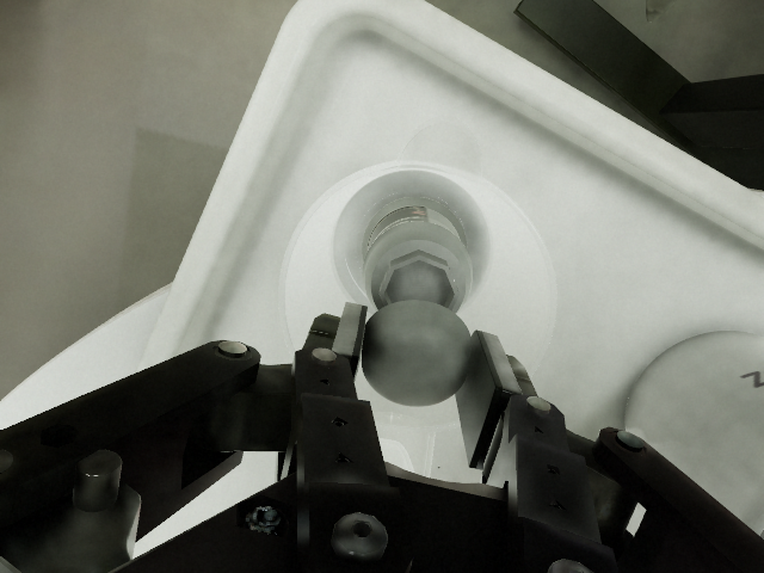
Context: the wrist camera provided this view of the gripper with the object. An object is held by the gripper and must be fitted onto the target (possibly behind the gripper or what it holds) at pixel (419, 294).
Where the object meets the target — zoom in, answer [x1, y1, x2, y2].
[270, 190, 520, 440]
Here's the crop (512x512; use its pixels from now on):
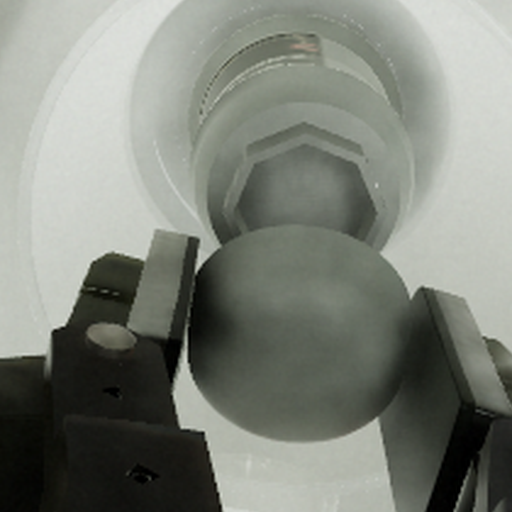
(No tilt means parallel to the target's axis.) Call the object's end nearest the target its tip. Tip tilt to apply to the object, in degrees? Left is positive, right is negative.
+6°
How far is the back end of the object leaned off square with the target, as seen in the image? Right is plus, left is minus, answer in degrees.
-6°
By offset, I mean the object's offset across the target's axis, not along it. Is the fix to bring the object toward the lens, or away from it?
Toward the lens, 8.1 mm.
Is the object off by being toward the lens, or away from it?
Away from the lens, 8.1 mm.
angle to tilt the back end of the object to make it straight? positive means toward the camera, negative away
+18°
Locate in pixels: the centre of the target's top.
(304, 213)
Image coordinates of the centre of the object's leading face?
(298, 316)
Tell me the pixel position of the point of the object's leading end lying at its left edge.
(187, 318)
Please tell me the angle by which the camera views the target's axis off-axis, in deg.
17 degrees
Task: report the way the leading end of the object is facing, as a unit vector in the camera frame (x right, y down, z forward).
[0.10, -0.57, 0.82]
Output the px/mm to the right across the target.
6.5
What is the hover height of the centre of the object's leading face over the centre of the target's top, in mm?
21.7 mm
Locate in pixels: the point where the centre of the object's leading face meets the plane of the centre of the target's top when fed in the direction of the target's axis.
(295, 264)
